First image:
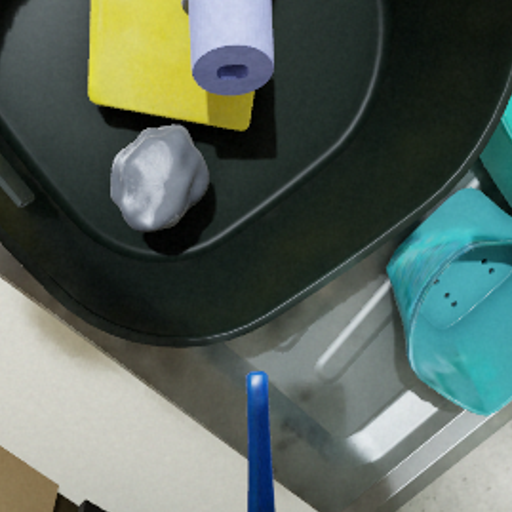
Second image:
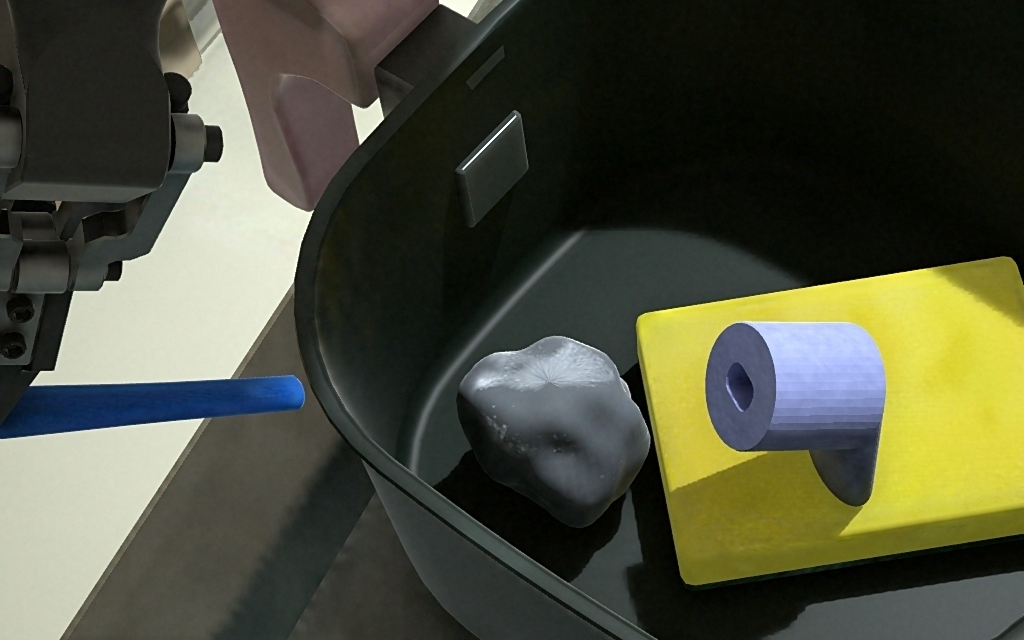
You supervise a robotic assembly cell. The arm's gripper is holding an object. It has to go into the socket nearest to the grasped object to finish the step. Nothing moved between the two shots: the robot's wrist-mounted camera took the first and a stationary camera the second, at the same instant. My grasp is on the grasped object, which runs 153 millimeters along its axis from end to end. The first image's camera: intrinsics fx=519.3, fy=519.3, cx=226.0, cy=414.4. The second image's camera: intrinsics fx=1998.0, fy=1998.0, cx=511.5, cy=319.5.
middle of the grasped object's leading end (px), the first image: x=256, y=371
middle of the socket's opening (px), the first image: x=232, y=72
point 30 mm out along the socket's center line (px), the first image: x=236, y=145
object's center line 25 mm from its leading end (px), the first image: x=259, y=430
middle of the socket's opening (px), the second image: x=739, y=386
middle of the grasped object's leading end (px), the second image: x=301, y=392
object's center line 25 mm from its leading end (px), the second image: x=195, y=399
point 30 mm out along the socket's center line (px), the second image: x=640, y=387
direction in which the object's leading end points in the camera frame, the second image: [0.92, -0.05, 0.40]
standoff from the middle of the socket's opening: 0.1241 m
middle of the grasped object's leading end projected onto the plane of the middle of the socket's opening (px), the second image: x=751, y=388
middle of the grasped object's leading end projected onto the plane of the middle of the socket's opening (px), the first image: x=243, y=65
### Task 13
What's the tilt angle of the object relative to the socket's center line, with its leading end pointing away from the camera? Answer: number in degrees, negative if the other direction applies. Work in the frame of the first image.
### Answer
-5
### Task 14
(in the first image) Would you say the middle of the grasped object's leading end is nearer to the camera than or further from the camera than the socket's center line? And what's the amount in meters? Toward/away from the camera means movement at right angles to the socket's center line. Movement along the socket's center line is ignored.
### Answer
0.0037 m nearer
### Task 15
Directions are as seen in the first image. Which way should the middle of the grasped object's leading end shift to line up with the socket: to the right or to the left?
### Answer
left
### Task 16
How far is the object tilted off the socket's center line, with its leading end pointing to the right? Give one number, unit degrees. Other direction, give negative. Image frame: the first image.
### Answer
0
